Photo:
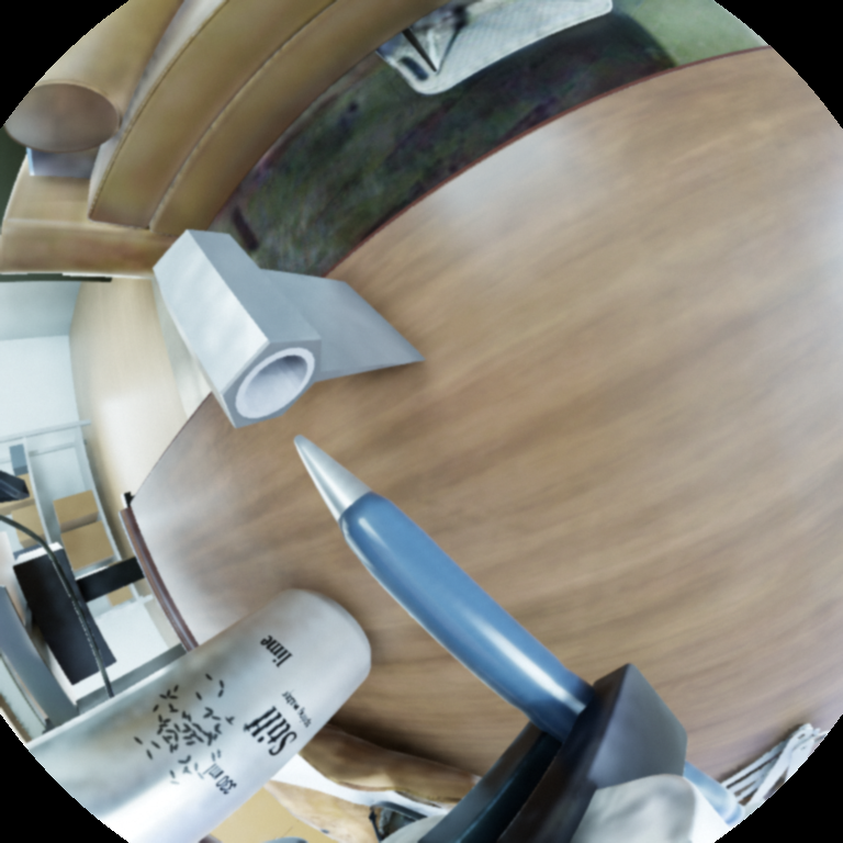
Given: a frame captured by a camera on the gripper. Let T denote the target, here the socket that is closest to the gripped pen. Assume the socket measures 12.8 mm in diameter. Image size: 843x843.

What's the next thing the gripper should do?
Swing the gripped pen's back end 4 degrees further from the camera, pivoting on its leading end. Move the gripped pen 3 mm to the right. Then push it straight in.

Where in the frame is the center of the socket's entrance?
(276, 384)

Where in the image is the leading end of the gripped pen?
(296, 436)

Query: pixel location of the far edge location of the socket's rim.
(286, 399)

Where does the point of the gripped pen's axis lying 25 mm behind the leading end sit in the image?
(402, 557)

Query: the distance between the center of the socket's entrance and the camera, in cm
6.1 cm

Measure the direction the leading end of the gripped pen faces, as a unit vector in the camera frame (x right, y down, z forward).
[-0.69, -0.68, 0.26]

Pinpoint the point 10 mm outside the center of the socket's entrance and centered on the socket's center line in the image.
(309, 427)

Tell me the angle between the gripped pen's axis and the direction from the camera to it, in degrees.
63

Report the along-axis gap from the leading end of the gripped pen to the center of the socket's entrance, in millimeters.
9

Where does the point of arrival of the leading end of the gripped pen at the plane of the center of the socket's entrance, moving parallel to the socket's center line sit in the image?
(265, 395)

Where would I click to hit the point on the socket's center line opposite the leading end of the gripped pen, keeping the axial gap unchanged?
(307, 425)
